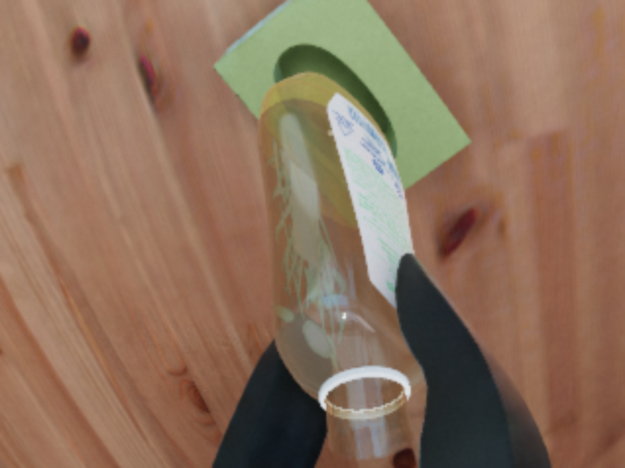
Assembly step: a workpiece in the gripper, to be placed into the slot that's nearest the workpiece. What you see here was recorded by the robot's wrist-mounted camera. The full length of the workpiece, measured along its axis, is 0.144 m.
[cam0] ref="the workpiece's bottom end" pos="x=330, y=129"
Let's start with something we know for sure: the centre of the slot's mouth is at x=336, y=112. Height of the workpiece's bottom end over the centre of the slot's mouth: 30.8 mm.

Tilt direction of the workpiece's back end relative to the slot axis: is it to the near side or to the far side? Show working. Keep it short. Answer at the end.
If it were straight, the workpiece would be seen about 18° from end-on
It's seen about 34° from end-on
Its back end leans 34 - 18 = 16° to the far side, so its leading end points to the near side
Answer: Far side
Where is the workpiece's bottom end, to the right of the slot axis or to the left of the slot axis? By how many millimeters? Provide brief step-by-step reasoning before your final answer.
Leading end at x=330, y=129, slot at x=336, y=112
Gap along the axis ≈ 30.8 mm
Pushed straight in, it lands at x=328, y=110
Its miss has a component of 8.0 px left
Scale that way ≈ 2.09 px/mm
Offset = 8.0 / 2.09 = 3.8 mm
Answer: 3.8 mm left
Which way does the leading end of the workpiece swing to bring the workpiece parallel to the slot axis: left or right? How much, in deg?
0 degrees
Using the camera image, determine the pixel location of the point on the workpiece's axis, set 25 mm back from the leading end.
x=334, y=164
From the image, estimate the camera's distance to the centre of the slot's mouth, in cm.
28.6 cm
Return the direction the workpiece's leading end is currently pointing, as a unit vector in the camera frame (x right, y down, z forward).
[-0.10, -0.62, 0.77]
